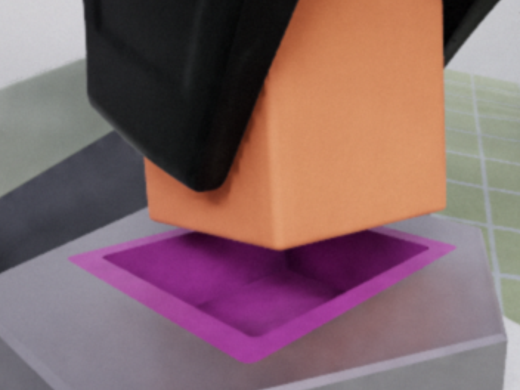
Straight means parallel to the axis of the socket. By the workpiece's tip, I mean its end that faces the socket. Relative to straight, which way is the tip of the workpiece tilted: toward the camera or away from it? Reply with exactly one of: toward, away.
toward

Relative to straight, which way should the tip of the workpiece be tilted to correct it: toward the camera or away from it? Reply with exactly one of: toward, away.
away

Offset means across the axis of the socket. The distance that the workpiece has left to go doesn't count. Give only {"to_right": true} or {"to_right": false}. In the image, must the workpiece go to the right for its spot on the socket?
{"to_right": false}

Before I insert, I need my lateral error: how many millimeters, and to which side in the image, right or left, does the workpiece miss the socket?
4.5 mm, right

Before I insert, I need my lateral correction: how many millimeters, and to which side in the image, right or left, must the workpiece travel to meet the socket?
4.5 mm, left

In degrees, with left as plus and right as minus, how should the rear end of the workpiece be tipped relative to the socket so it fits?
-1.8°

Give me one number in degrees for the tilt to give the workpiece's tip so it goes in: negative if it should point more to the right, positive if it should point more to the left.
+1.8°

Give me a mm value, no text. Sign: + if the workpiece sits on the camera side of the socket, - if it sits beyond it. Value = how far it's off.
-1.5
